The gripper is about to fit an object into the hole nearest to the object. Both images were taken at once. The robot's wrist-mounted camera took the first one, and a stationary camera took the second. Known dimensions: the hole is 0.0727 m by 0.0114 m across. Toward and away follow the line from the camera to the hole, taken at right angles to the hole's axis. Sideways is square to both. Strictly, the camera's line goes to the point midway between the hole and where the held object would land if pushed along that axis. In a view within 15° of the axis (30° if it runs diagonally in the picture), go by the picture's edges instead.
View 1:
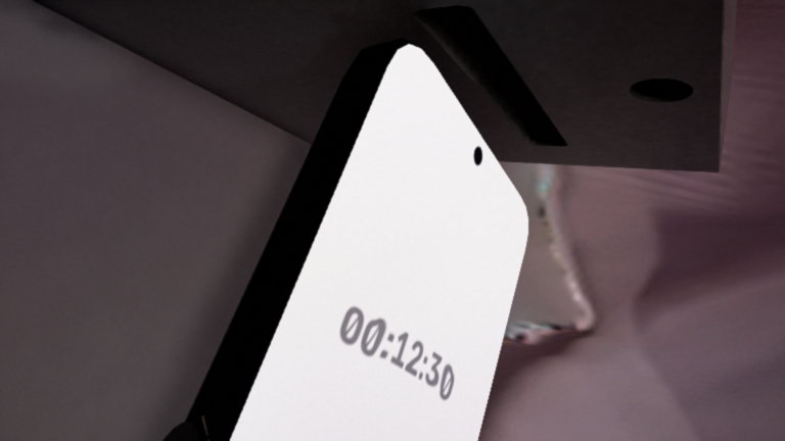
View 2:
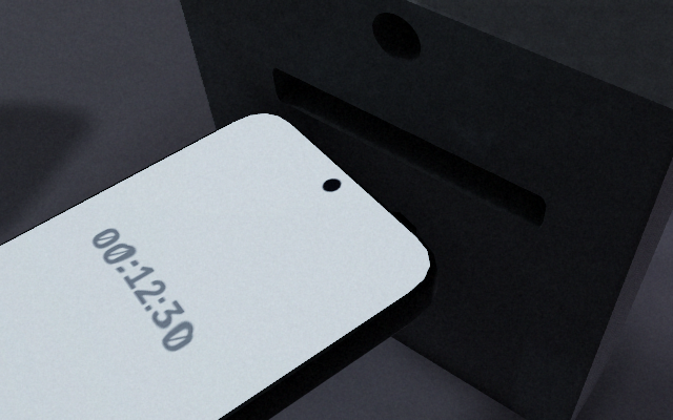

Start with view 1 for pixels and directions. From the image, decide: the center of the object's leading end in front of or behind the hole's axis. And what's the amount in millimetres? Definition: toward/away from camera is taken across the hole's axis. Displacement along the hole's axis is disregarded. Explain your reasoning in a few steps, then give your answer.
View 1: leading end at (466, 135), hole at (507, 94)
View 2: leading end at (355, 187), hole at (398, 144)
Let g be the gap along the axis, d the offset away from view 1's camera, and s the offset to the right in view 1
s ≈ -7.4 mm
In view 1 it looks 10.1 mm out along the axis: 0.93 g + 0.38 d + 0.01 s = 10.1
In view 2 it looks -0.8 mm across the axis (right is positive): 1.0 d - 0.04 s = -0.8
Solving: g = 11.4 mm, d = -1.1 mm
So: in front, 1.1 mm
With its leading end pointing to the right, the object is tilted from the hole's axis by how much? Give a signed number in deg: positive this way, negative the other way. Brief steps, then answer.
Leading end at (466, 135)
50 mm back along its center line: (396, 347)
If it were straight, that would be at (423, 357)
The difference has a component of 24.0 px to the left
At about 4.97 px/mm, that's 24.0 / 4.97 = 4.8 mm
Its rear end leans asin(4.8 / 50) = 6° that way, so its leading end points to the right
So: 6
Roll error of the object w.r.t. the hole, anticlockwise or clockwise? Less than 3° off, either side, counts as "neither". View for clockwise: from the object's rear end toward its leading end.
anticlockwise
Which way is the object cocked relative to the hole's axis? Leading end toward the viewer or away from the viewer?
away
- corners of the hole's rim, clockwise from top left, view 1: (410, 11), (469, 3), (569, 146), (529, 145)
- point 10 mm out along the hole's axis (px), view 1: (499, 135)
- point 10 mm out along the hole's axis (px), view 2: (372, 173)
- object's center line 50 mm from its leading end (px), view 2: (161, 302)
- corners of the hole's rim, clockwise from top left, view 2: (271, 65), (547, 199), (540, 232), (277, 99)
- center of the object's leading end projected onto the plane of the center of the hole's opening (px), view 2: (384, 155)
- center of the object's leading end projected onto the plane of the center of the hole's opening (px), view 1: (475, 87)
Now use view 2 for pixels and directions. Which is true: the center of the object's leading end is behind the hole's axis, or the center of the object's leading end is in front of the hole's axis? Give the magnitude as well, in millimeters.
behind, 7.5 mm
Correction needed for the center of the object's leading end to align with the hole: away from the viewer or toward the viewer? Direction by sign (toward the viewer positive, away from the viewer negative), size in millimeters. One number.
7.5
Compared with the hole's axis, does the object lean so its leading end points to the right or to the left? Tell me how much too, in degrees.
right, 16°
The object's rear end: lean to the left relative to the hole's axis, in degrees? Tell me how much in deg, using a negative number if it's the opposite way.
16
